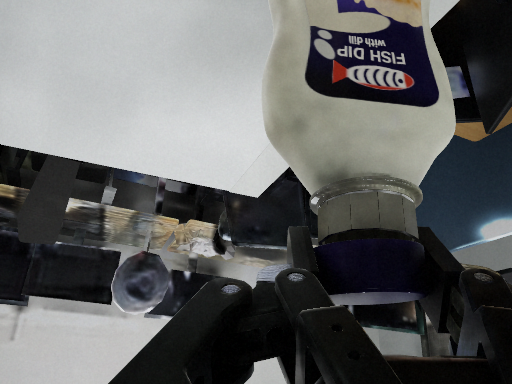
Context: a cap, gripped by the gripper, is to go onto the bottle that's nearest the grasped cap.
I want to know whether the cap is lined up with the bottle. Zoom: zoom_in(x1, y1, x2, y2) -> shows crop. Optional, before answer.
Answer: zoom_in(280, 160, 500, 380)
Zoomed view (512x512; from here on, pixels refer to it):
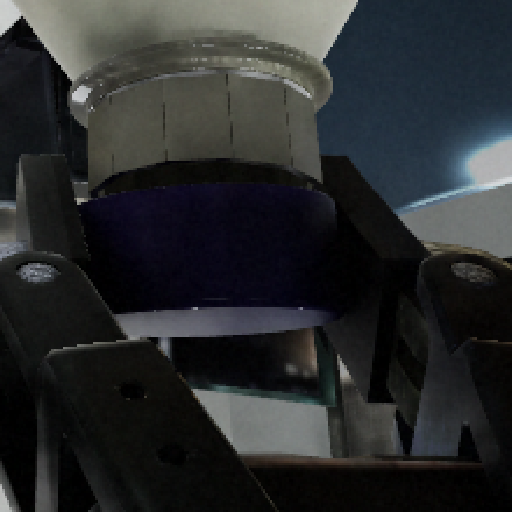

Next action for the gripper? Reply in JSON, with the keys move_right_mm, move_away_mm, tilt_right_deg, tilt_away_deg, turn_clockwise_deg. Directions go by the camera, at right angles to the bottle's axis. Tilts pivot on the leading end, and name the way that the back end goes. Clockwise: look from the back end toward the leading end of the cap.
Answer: {"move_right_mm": 1.8, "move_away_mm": 0.5, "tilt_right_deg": -1, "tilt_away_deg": -5, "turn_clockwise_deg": 0}
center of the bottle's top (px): (204, 198)
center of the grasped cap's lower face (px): (192, 211)
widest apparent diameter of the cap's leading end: 275 px
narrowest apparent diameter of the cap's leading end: 56 px
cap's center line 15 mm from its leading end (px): (200, 311)
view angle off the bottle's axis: 72°
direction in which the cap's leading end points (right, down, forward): [0.00, -0.94, 0.34]
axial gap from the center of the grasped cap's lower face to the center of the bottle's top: 0.0023 m
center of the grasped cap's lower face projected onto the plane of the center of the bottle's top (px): (192, 197)
